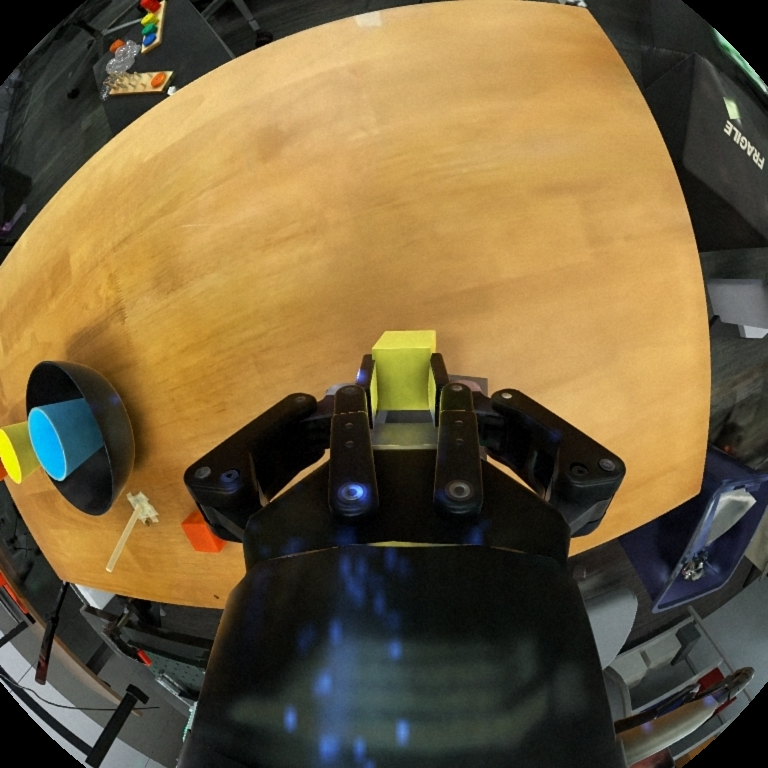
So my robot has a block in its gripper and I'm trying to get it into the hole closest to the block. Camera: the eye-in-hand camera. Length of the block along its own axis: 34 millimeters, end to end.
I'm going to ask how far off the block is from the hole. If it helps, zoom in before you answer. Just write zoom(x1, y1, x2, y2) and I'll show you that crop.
zoom(320, 300, 470, 450)
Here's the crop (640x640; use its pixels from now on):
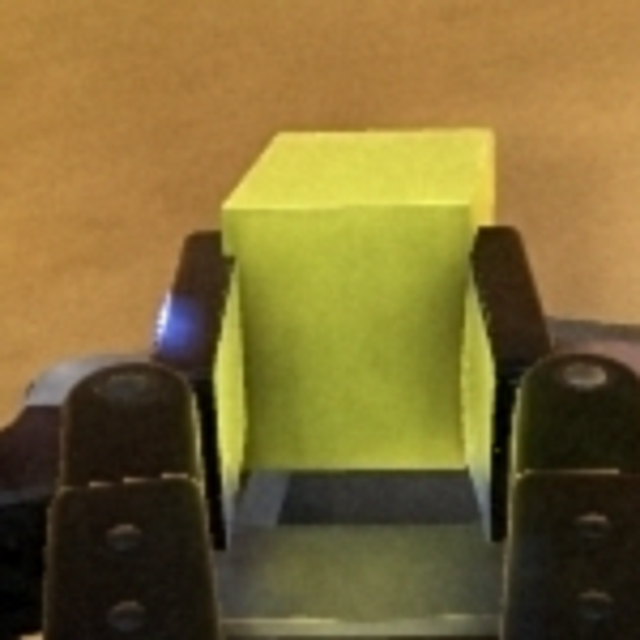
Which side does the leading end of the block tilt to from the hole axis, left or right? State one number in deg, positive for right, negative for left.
-1
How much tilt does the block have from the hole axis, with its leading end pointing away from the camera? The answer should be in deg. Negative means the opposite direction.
-18
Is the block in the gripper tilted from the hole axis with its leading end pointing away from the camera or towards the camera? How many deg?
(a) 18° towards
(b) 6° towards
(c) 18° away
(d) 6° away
a
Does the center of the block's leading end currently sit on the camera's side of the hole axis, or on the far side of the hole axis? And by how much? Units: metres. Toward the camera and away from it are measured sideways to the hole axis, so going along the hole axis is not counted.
0.0000 m
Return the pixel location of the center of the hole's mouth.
(374, 436)
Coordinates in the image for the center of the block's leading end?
(371, 416)
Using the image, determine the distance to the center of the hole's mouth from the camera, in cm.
18.5 cm
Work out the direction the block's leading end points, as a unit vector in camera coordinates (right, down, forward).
[0.05, 0.90, 0.44]
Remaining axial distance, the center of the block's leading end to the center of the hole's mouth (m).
0.0038 m
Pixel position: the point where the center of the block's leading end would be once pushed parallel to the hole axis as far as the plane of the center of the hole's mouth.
(372, 436)
